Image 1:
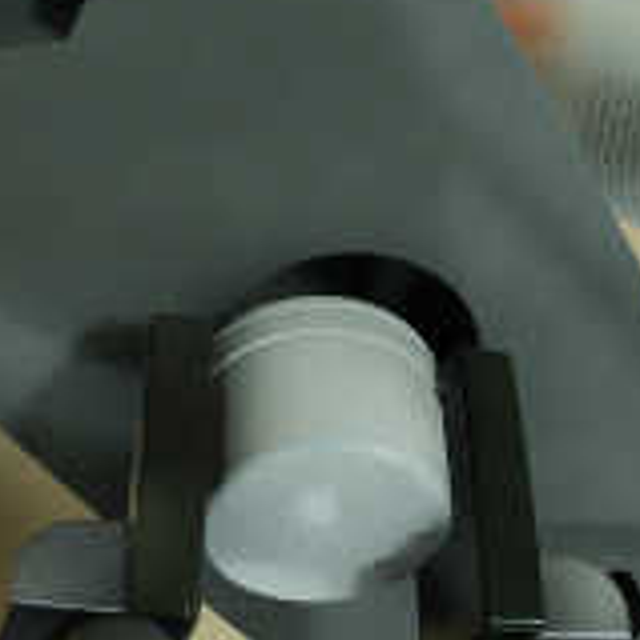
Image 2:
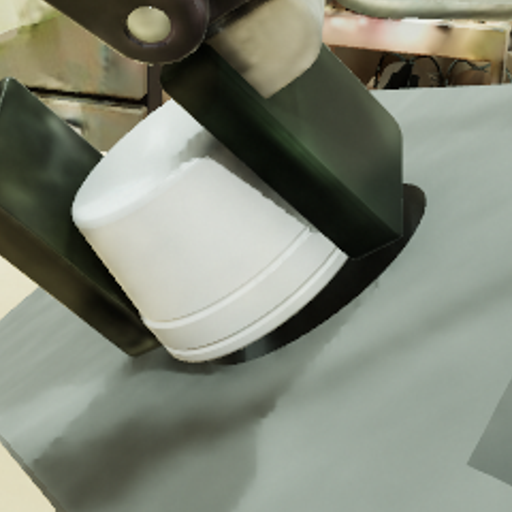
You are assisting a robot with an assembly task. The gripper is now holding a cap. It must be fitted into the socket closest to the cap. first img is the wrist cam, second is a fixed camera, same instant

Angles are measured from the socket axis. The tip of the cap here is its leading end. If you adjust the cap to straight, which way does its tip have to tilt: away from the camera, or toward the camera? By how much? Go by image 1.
Away from the camera, 5 degrees
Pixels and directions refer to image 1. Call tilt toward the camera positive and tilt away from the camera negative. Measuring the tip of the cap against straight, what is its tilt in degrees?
+5°
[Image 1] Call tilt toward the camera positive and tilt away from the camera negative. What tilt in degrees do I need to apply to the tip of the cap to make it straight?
-5°
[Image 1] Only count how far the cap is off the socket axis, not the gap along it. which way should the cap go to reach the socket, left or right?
right
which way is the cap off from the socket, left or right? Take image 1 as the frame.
left
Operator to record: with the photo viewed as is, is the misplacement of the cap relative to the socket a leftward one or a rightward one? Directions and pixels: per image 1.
Leftward
